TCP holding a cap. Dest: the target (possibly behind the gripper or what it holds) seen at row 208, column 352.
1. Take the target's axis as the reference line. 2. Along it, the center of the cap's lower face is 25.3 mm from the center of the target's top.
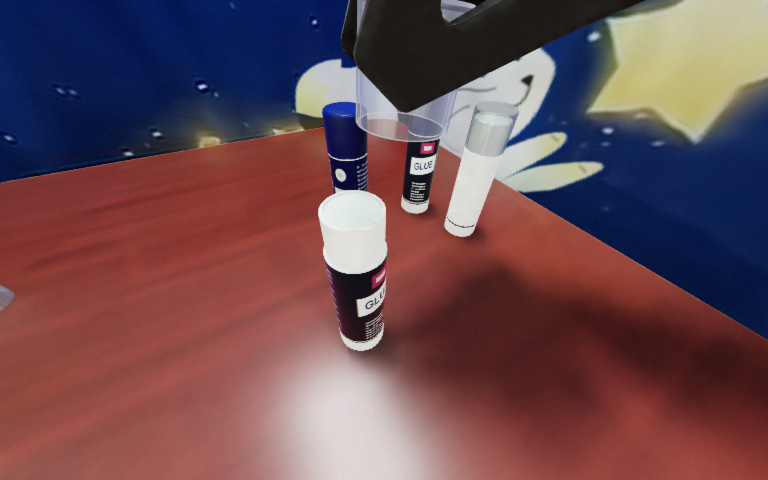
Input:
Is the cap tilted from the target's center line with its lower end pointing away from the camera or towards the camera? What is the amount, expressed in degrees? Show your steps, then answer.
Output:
If it were straight, the cap would be seen about 71° from end-on
It's seen about 74° from end-on
Its tail end leans 74 - 71 = 3° away from the camera, so its lower end points towards the camera
Final answer: towards, 3°
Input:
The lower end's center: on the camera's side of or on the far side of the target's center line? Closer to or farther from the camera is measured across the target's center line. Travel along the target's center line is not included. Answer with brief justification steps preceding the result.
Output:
Lower end at (401, 124), target at (352, 208)
Gap along the axis ≈ 25.3 mm
Pushed straight on, it lands at (395, 200)
Its miss has a component of 7.9 px away from the camera
Scale that way ≈ 1.76 px/mm
Offset = 7.9 / 1.76 = 4.5 mm
Final answer: far side
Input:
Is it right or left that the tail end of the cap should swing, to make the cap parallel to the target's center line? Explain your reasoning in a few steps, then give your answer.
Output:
Lower end at (401, 124)
10 mm back along its center line: (407, 82)
If it were straight, that would be at (404, 82)
The difference has a component of 2.7 px right
At about 4.02 px/mm, that's 2.7 / 4.02 = 0.7 mm
Its tail end leans asin(0.7 / 10) = 4° that way, so its lower end points left
Final answer: left
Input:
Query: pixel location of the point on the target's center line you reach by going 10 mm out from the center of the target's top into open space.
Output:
(350, 181)
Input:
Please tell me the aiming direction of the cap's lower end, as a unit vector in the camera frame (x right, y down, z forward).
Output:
[-0.09, 0.74, 0.66]
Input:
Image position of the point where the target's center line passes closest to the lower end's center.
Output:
(346, 130)
